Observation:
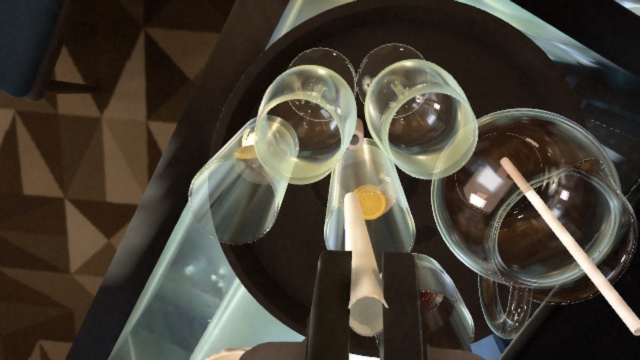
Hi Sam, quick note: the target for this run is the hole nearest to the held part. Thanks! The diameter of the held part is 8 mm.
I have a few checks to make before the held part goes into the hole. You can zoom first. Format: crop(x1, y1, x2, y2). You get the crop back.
crop(280, 90, 430, 240)
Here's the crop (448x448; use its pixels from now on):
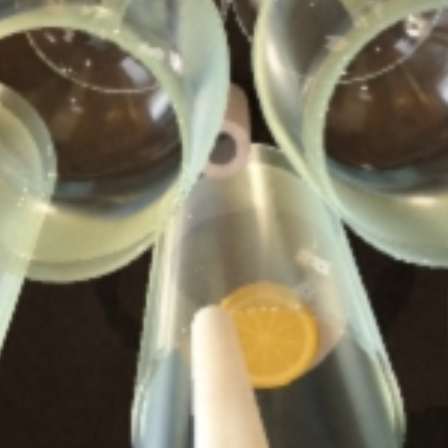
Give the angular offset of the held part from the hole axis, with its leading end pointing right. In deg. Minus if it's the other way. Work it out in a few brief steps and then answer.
Leading end at (213, 326)
50 mm back along its center line: (218, 360)
If it were straight, that would be at (210, 431)
The difference has a component of 6.1 px right
At about 6.37 px/mm, that's 6.1 / 6.37 = 1.0 mm
Its tail end leans asin(1.0 / 50) = 1° that way, so its leading end points left
So: -1
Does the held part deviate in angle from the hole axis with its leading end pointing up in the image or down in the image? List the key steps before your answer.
Leading end at (213, 326)
50 mm back along its center line: (218, 360)
If it were straight, that would be at (210, 431)
The difference has a component of 68.4 px up in the image
At about 5.92 px/mm, that's 68.4 / 5.92 = 11.6 mm
Its tail end leans asin(11.6 / 50) = 13° that way, so its leading end points down in the image
So: Down
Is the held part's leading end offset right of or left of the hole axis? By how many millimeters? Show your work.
Leading end at (213, 326), hole at (220, 148)
Gap along the axis ≈ 150.4 mm
Pushed straight in, it lands at (217, 146)
Its miss has a component of 2.7 px left
Scale that way ≈ 3.59 px/mm
Offset = 2.7 / 3.59 = 0.8 mm
So: Left, 0.8 mm
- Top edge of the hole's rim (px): (220, 131)
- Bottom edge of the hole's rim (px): (219, 165)
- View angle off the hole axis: 13°
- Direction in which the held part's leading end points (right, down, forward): [0.04, -0.07, 1.00]
